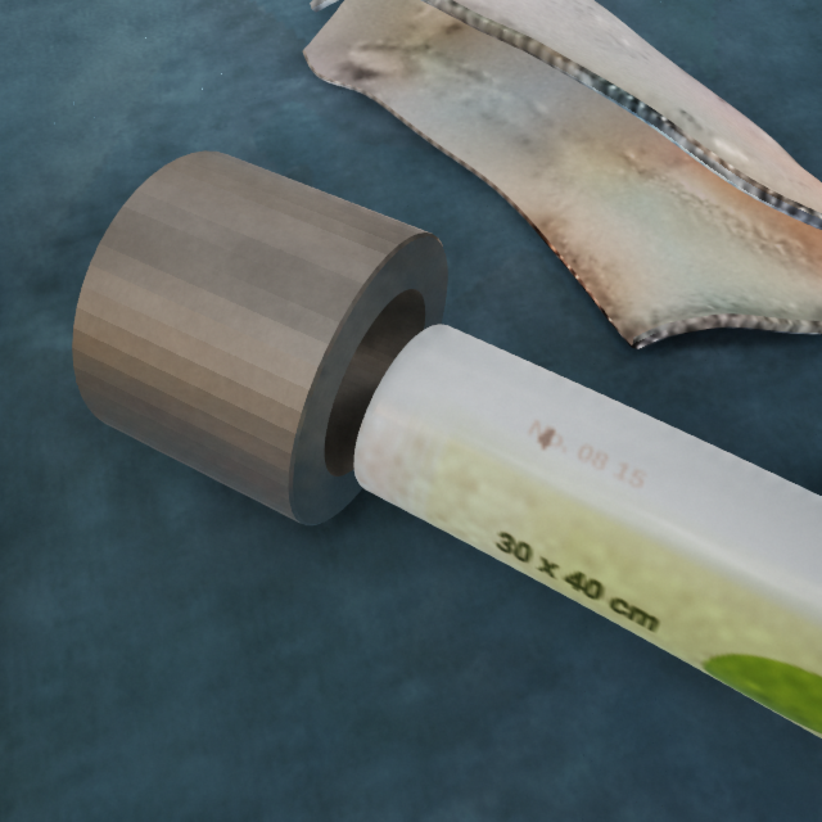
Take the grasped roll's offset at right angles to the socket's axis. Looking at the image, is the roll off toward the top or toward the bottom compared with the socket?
It's off toward the bottom of the image.
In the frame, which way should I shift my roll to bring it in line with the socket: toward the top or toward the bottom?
top
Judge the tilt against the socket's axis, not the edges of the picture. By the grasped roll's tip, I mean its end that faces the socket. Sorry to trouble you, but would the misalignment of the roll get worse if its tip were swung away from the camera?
Yes
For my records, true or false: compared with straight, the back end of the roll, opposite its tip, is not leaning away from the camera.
True
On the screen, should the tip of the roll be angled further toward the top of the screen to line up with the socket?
No
